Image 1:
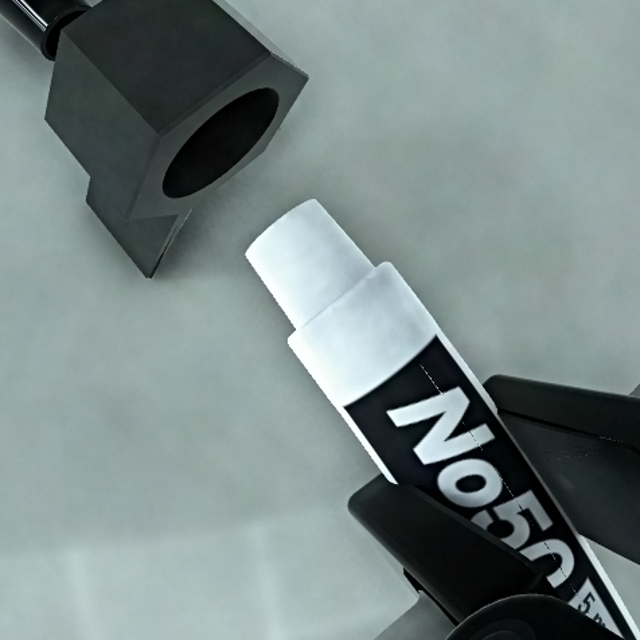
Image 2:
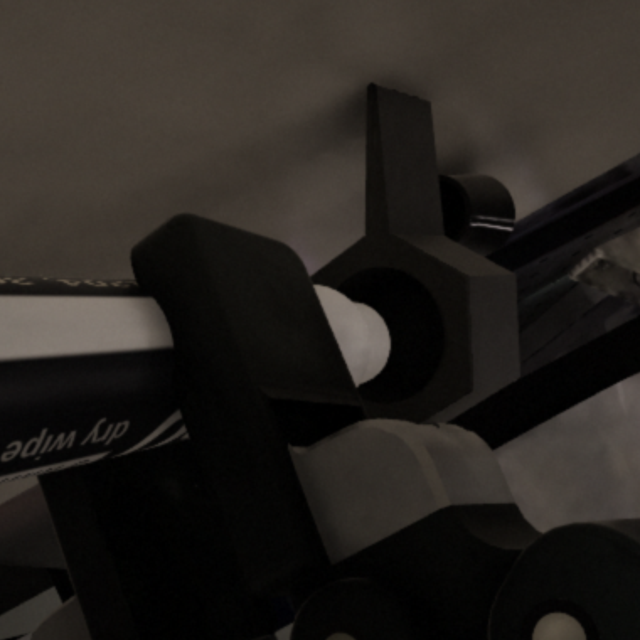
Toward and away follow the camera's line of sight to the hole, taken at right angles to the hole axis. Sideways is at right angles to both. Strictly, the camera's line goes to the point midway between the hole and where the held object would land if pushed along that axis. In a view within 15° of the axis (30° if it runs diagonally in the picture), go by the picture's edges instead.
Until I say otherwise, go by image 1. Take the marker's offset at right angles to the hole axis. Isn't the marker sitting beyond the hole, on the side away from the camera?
No
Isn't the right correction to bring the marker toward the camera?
No
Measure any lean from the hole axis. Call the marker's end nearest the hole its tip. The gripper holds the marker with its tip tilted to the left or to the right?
The tip is tilted to the right.
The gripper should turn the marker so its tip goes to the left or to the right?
So the tip goes to the left.
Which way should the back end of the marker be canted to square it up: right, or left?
It should be canted right.
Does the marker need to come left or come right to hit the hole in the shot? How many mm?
Right, 1.8 mm
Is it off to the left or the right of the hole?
left
